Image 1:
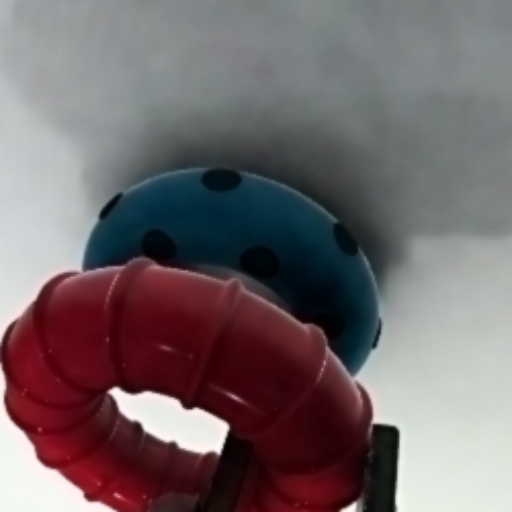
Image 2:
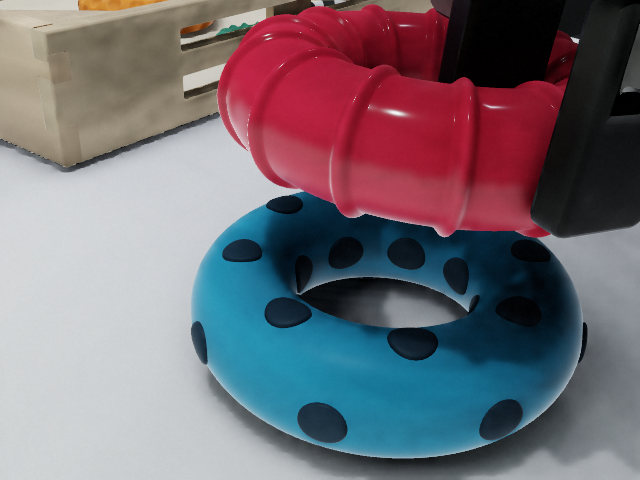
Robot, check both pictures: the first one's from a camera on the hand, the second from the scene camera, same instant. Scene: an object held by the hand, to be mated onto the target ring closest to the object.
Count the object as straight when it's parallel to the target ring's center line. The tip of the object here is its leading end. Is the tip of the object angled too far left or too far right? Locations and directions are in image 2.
Too far left
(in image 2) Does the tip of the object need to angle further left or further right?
Further right
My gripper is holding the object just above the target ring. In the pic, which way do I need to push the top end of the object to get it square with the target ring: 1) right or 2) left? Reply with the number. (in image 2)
2
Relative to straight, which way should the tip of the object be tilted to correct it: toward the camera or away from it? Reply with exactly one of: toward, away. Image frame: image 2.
away
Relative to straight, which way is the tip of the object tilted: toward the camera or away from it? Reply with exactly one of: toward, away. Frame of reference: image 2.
toward
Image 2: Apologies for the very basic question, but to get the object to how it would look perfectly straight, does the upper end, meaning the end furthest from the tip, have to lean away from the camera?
No
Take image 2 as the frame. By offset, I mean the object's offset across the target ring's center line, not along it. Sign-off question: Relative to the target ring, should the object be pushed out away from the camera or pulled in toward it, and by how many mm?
In toward the camera, 2.8 mm
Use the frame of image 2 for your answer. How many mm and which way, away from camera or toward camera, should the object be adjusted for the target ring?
2.8 mm toward the camera.
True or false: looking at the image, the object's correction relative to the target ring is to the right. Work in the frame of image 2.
False
